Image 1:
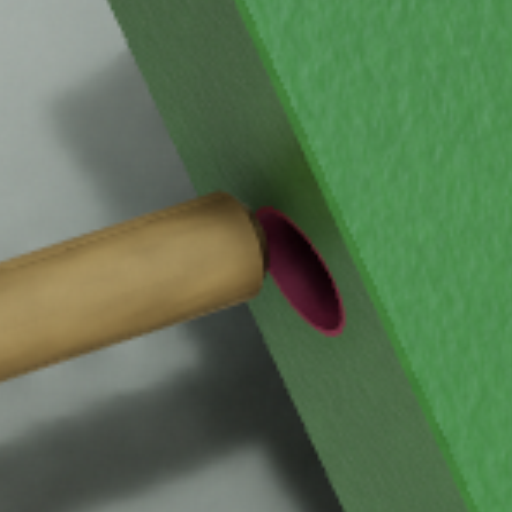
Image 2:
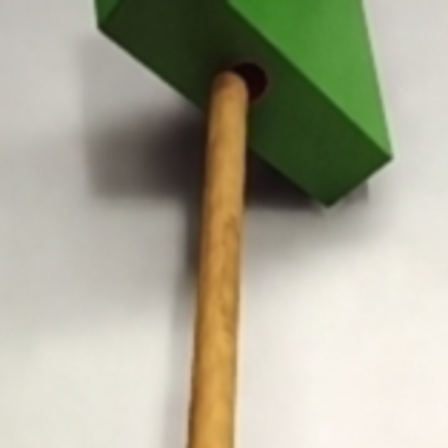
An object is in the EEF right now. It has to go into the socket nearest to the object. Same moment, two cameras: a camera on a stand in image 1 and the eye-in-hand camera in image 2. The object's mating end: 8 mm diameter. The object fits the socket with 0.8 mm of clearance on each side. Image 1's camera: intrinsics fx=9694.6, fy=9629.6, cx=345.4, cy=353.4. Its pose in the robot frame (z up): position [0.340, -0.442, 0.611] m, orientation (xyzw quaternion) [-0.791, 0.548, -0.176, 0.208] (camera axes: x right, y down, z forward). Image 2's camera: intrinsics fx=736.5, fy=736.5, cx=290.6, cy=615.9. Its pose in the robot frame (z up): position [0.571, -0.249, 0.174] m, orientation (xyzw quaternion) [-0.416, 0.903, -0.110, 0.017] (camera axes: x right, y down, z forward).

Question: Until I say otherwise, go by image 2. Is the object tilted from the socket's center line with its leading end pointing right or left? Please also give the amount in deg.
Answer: right, 7 degrees
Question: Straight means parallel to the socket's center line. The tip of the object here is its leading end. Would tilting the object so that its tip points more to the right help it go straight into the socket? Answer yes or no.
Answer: no
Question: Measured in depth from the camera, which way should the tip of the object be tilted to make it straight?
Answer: Toward the camera
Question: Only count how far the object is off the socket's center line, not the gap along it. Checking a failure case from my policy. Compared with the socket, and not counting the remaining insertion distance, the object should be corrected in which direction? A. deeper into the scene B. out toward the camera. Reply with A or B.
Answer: A
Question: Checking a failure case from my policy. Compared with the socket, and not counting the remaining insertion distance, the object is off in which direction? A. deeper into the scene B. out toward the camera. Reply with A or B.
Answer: B
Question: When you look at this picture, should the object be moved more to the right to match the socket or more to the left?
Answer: right
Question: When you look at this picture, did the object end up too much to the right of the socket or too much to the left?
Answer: left
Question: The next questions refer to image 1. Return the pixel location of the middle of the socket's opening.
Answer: (299, 271)
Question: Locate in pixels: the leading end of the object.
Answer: (248, 240)
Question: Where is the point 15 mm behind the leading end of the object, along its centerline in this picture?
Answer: (61, 302)
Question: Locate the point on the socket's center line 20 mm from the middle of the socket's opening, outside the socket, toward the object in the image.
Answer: (68, 414)
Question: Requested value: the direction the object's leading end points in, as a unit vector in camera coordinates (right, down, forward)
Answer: [0.86, -0.29, 0.43]
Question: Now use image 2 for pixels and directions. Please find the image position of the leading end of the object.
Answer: (229, 87)
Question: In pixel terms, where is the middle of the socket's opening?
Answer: (245, 83)
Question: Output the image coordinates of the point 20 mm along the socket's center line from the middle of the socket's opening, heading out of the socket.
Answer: (257, 159)
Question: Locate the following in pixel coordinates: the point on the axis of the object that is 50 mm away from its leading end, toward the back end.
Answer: (220, 257)
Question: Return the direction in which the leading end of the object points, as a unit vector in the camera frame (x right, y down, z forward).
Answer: [0.00, -0.93, 0.37]
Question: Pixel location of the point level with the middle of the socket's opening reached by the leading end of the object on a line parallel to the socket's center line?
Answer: (228, 82)
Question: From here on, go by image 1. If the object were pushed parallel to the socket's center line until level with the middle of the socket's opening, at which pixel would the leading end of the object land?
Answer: (266, 229)
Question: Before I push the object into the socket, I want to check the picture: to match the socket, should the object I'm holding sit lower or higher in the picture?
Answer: lower
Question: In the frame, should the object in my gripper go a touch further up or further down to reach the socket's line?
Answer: down
